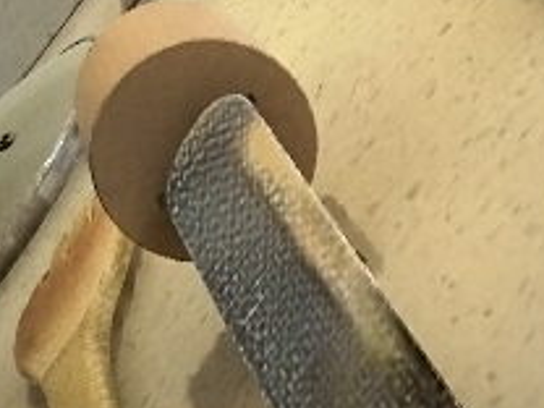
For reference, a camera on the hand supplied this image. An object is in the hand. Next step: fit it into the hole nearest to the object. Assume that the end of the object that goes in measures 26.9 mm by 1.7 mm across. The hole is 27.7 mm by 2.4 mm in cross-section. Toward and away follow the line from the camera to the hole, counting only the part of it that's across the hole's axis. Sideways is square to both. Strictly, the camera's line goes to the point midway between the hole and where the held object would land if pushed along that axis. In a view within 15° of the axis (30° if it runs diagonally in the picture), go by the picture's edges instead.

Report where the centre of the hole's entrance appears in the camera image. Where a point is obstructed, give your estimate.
(205, 151)
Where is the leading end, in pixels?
(191, 131)
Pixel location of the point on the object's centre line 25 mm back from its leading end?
(237, 203)
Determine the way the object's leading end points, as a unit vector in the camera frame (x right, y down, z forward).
[-0.34, -0.39, 0.85]
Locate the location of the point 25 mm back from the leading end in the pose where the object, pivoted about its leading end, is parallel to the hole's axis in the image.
(211, 166)
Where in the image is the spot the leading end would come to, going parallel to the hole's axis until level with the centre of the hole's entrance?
(189, 127)
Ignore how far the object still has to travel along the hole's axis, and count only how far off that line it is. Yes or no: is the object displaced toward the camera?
Yes
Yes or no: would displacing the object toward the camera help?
No
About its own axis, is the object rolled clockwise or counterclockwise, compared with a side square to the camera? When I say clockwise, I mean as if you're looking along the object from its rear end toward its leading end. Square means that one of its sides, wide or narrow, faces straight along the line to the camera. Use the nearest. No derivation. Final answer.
Counterclockwise
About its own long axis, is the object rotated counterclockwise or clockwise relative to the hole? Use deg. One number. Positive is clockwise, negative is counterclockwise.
-13
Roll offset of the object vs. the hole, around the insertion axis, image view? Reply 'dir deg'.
ccw 13
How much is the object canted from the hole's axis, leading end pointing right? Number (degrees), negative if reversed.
-1
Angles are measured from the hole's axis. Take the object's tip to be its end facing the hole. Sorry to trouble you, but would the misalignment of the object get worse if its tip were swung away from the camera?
No
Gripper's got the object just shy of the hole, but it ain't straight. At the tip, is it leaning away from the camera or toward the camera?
Toward
